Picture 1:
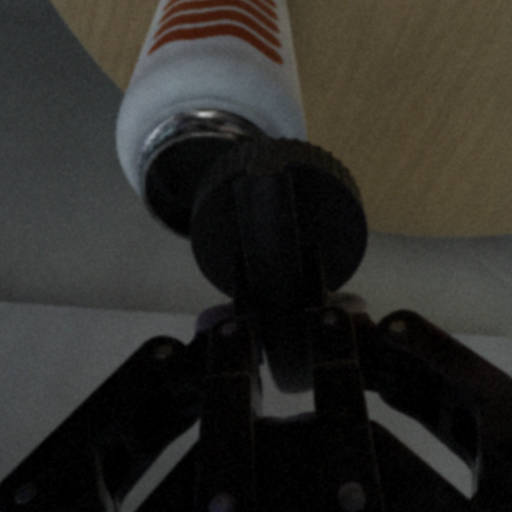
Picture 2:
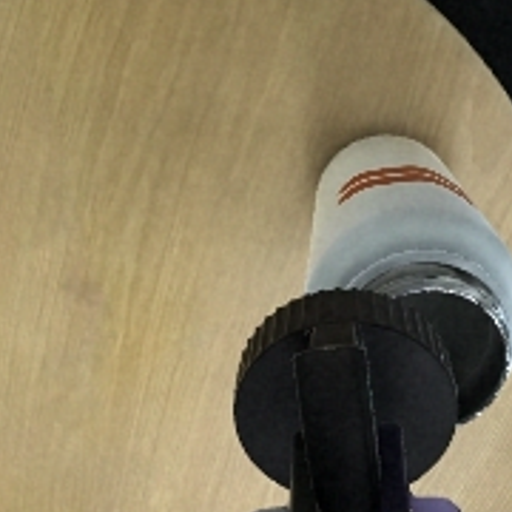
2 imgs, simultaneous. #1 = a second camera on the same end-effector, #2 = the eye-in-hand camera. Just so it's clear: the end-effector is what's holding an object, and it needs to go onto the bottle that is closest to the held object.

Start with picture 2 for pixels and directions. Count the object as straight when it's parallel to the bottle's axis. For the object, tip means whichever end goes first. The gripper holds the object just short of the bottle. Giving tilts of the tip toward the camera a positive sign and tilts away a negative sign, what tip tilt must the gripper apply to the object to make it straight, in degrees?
-5.8°
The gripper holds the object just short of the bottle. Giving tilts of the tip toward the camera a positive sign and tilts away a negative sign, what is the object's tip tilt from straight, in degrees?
+5.8°
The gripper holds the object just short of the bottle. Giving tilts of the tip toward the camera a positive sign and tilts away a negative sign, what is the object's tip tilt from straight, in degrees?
+5.8°
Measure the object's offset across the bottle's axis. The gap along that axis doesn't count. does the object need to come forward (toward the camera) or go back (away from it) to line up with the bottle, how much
back, 6 mm
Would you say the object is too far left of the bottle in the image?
Yes
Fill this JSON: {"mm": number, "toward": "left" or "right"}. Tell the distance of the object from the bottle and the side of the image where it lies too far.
{"mm": 29, "toward": "left"}
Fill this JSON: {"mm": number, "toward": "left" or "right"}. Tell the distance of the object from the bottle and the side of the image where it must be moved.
{"mm": 29, "toward": "right"}
